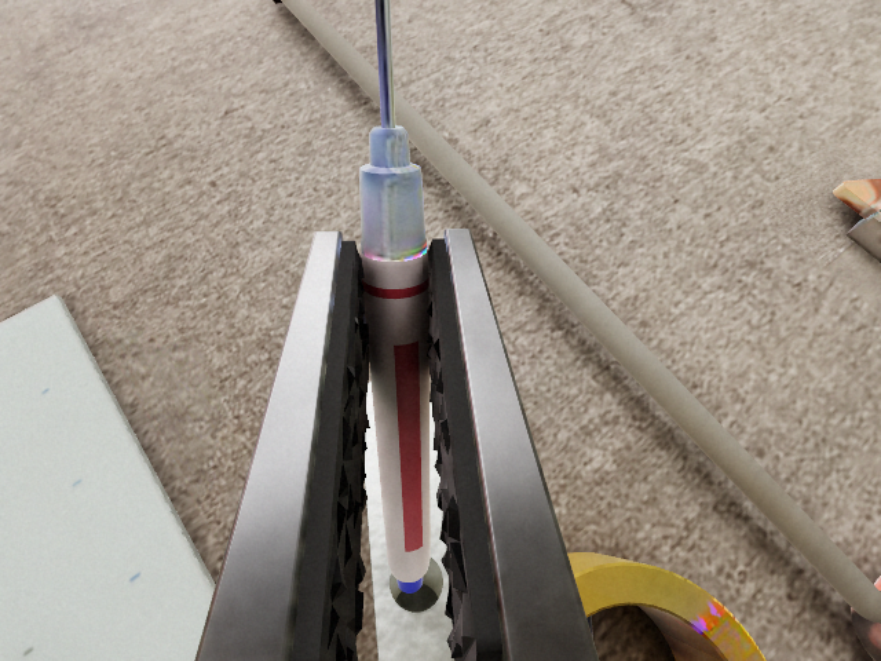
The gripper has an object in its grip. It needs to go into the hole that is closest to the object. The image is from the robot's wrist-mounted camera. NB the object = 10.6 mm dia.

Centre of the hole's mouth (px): (416, 581)
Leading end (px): (410, 582)
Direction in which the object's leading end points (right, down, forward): [-0.01, 0.86, 0.51]
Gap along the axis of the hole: 1.1 mm
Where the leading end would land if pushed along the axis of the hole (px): (410, 583)

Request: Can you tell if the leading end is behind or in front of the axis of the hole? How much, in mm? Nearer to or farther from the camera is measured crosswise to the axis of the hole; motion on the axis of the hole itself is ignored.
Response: 0.3 mm in front

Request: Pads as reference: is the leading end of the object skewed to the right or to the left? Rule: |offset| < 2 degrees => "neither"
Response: neither

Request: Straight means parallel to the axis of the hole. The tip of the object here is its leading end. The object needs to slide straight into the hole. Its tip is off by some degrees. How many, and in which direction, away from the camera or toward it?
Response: 13.7 degrees, toward the camera.

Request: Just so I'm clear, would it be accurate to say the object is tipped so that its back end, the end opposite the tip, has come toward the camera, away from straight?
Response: No

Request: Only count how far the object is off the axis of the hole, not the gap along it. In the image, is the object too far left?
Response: Yes

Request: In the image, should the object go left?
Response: No
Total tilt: 13.7 degrees
